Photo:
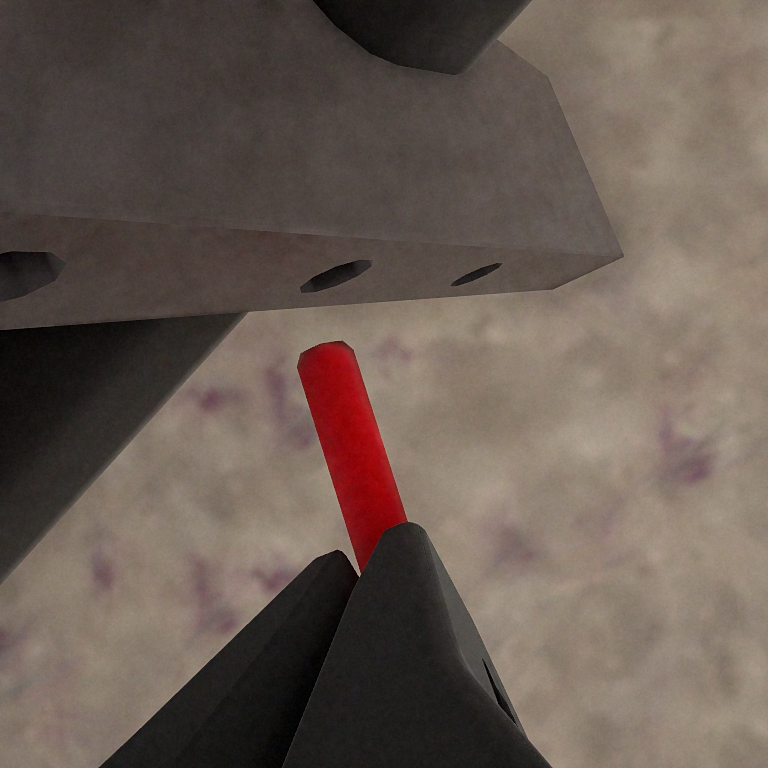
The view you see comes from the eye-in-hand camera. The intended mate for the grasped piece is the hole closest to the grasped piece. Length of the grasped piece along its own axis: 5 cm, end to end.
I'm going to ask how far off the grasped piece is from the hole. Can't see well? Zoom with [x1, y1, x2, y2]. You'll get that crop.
[30, 150, 470, 590]
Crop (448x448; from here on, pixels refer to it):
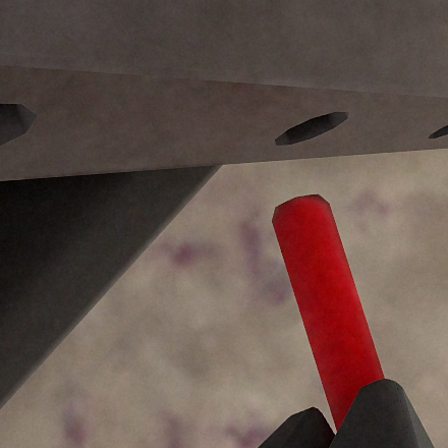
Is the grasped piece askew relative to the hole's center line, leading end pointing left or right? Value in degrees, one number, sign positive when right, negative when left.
+4
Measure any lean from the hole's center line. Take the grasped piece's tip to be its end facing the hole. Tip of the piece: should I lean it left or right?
Left.
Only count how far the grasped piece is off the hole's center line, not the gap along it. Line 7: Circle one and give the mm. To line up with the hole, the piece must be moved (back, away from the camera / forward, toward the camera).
Back, away from the camera, 9 mm
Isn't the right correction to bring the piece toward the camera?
No
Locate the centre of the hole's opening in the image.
[311, 128]
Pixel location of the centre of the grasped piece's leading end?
[295, 197]
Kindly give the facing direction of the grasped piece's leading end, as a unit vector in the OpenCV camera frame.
[-0.30, -0.95, 0.07]
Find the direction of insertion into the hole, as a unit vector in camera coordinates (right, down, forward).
[-0.37, -0.93, 0.07]
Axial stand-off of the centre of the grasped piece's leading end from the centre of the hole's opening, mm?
8 mm
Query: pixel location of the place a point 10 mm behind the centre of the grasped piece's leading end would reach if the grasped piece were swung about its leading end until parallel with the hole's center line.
[331, 289]
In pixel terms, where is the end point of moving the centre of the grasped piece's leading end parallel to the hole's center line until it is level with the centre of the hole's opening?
[267, 124]
